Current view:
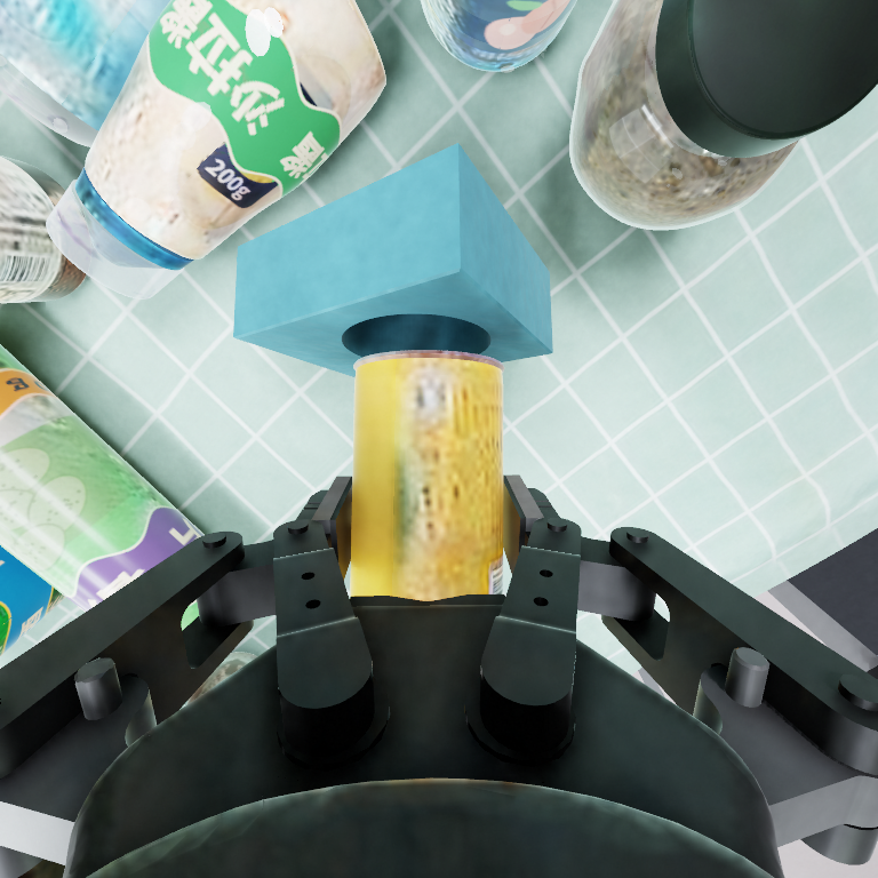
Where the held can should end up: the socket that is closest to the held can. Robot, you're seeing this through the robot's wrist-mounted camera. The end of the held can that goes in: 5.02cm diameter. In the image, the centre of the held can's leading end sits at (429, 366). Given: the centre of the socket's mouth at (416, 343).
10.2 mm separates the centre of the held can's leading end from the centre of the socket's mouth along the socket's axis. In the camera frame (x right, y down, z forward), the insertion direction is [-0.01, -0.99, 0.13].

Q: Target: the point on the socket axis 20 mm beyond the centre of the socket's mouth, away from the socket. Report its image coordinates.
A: (417, 399)

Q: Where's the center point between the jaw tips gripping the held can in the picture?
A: (428, 505)

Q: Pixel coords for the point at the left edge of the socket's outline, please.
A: (342, 343)

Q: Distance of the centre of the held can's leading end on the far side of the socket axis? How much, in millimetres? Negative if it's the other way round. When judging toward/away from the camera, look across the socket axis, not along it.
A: -6.2

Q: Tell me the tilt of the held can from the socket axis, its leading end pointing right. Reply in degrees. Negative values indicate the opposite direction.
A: 1

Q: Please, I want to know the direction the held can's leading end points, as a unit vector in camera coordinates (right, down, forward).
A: [0.01, -1.00, 0.03]

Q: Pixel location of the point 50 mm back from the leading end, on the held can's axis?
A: (427, 515)

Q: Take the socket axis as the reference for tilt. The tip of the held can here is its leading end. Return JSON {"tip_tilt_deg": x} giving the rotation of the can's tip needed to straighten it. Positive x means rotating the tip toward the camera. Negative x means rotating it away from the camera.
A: {"tip_tilt_deg": -6}

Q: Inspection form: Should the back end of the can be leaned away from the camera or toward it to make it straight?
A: The back end should be leaned 6° toward the camera.

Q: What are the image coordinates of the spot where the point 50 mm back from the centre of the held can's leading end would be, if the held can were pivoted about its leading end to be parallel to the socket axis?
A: (430, 517)

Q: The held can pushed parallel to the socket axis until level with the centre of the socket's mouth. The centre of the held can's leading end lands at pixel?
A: (429, 337)

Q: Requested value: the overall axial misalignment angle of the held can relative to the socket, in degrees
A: 6°
